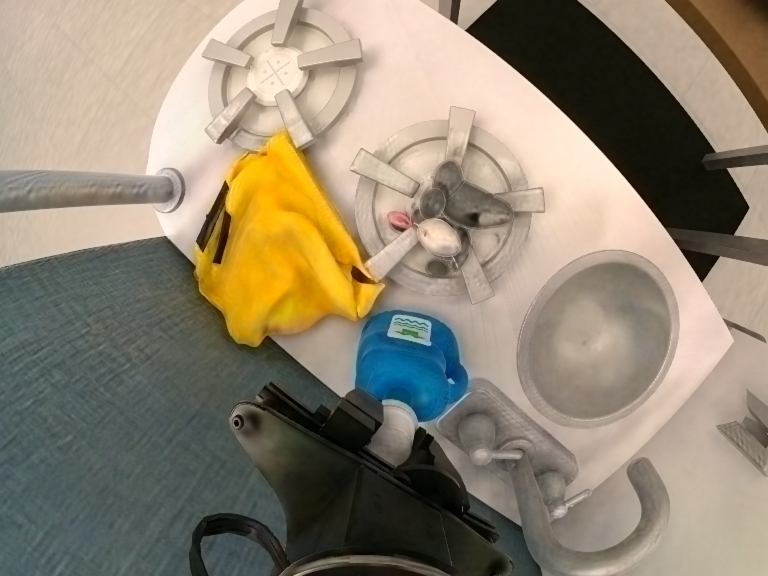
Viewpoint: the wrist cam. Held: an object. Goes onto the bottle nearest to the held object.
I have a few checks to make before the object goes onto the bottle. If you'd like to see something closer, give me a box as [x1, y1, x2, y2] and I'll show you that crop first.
[330, 360, 460, 490]
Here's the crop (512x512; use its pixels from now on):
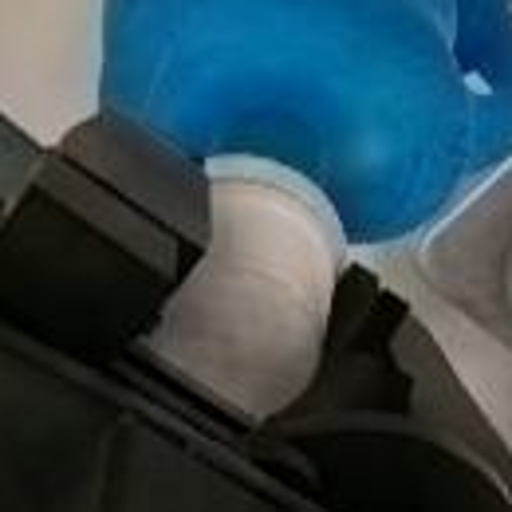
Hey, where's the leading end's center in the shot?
(237, 252)
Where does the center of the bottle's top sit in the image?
(261, 203)
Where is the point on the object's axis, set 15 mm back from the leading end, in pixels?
(231, 308)
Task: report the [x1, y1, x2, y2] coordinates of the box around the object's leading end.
[130, 152, 345, 345]
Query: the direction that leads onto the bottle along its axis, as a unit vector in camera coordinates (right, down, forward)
[0.12, -0.19, 0.97]
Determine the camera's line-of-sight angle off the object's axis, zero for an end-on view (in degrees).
24
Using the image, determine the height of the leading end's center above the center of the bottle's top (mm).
17.2
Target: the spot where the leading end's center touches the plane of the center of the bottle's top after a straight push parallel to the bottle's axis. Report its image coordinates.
(251, 180)
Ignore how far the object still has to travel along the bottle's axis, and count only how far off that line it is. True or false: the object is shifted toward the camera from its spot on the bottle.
True
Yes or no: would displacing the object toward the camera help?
No
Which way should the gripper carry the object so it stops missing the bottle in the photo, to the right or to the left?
It should carry it to the right.
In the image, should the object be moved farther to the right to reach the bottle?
Yes
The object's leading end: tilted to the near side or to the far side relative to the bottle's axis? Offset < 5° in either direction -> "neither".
far side
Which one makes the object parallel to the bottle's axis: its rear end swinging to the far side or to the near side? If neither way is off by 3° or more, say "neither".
far side
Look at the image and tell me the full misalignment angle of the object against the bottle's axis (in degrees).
9
